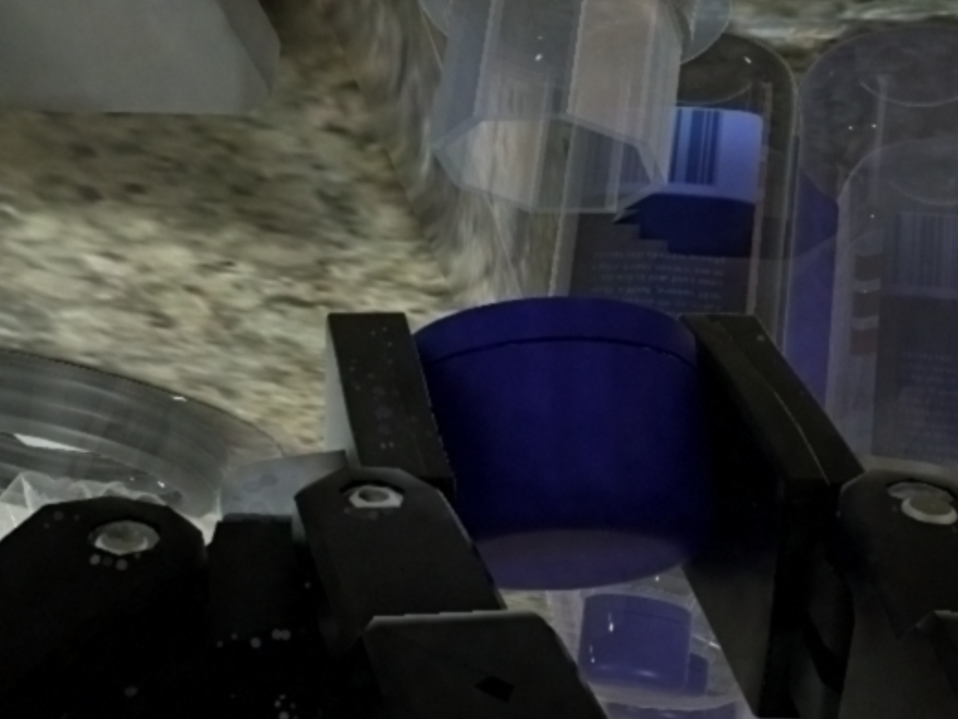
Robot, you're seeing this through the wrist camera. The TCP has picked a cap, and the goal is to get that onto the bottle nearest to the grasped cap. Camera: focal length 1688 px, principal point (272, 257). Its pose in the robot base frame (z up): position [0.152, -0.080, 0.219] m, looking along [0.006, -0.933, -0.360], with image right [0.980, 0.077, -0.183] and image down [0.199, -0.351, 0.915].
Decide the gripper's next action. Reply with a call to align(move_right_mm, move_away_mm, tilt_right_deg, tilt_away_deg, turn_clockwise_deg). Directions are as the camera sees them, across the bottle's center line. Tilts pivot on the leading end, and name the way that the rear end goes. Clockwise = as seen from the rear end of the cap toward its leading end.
align(-2.0, -2.7, -11, 2, 0)
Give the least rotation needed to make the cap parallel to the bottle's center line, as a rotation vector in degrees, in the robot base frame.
[4, -11, 0]
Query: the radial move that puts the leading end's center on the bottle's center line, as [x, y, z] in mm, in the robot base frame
[-2.5, 2.3, 0.0]
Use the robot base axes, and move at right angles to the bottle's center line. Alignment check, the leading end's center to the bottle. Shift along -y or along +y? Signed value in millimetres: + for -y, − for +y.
-2.3
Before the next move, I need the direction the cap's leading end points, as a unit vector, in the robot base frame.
[-0.18, -0.08, -0.98]
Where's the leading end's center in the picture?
(542, 354)
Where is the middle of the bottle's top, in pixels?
(547, 165)
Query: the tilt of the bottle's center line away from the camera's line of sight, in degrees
64
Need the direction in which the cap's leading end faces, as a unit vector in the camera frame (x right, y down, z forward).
[-0.01, -0.91, 0.42]
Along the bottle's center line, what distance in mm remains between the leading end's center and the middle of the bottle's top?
19.1 mm
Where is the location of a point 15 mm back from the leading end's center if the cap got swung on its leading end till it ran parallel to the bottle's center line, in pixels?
(522, 503)
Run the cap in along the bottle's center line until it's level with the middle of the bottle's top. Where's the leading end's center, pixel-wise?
(566, 179)
